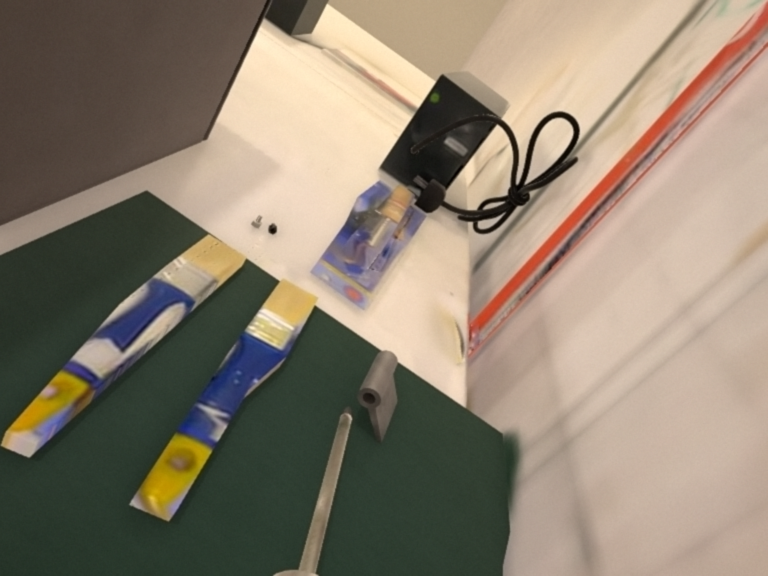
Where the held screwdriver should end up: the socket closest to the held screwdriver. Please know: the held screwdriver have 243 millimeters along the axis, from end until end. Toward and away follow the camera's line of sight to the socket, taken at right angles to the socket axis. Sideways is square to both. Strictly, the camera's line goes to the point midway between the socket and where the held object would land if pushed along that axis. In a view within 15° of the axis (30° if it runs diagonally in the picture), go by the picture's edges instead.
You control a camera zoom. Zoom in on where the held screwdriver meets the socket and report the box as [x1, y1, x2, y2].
[300, 360, 400, 460]
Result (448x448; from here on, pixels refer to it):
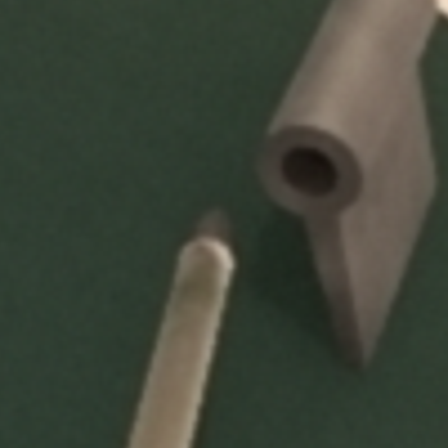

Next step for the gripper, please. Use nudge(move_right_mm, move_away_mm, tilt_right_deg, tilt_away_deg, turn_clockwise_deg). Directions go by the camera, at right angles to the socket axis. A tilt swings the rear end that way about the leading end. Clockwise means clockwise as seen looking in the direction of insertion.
nudge(7.8, 1.6, -8, 8, 0)
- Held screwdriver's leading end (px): [217, 215]
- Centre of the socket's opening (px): [309, 171]
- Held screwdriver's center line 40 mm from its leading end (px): [169, 419]
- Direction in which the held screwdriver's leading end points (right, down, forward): [0.06, -0.33, 0.94]
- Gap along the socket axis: 17.6 mm
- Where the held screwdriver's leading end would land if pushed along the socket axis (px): [259, 134]
